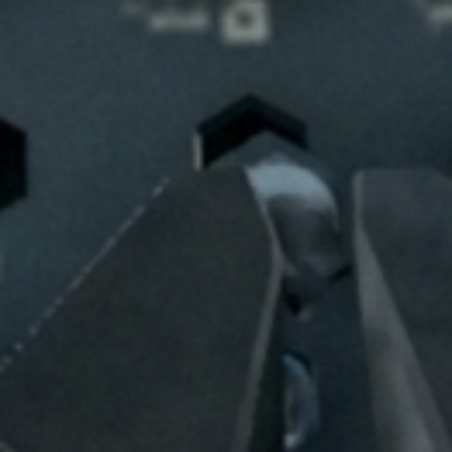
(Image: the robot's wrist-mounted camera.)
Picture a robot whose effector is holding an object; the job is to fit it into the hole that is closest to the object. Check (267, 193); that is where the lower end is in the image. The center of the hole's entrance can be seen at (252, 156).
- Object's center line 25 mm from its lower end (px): (305, 280)
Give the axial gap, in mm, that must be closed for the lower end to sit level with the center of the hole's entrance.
Can't tell exactly from nearly end-on: roughly 4 to 18 mm. A look from the side would settle it.
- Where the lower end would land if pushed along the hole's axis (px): (265, 205)
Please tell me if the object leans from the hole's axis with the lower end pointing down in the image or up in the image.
Up
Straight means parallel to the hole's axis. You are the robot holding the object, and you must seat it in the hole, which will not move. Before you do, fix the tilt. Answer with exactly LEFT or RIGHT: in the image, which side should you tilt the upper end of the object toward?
LEFT
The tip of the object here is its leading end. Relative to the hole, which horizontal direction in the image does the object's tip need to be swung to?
Right
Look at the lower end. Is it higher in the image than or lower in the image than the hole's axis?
Lower
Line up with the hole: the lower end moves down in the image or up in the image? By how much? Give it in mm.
Up, 3.1 mm
